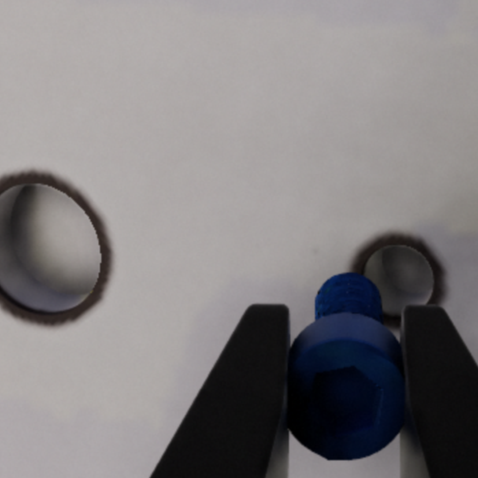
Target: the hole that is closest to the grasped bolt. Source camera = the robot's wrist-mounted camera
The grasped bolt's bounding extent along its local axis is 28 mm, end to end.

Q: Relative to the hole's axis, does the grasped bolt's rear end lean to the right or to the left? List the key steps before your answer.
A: Leading end at (348, 303)
20 mm back along its center line: (346, 368)
If it were straight, that would be at (295, 365)
The difference has a component of 49.8 px to the right
At about 9.4 px/mm, that's 49.8 / 9.4 = 5.3 mm
Its rear end leans asin(5.3 / 20) = 15° that way, so its leading end points to the left
Final answer: Right

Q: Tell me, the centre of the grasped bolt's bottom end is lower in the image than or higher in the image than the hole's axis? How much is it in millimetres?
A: Lower, 0.5 mm

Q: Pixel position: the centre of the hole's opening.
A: (396, 282)

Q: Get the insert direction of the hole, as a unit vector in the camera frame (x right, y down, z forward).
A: [0.28, -0.22, 0.93]

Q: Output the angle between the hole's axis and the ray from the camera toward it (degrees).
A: 23°

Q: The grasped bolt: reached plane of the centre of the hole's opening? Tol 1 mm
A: No

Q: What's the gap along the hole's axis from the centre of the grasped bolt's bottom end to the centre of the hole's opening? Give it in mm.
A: 7.7 mm

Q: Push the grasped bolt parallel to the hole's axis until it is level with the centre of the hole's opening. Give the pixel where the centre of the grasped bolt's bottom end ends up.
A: (365, 283)

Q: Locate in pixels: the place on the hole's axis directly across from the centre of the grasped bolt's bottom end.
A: (380, 302)
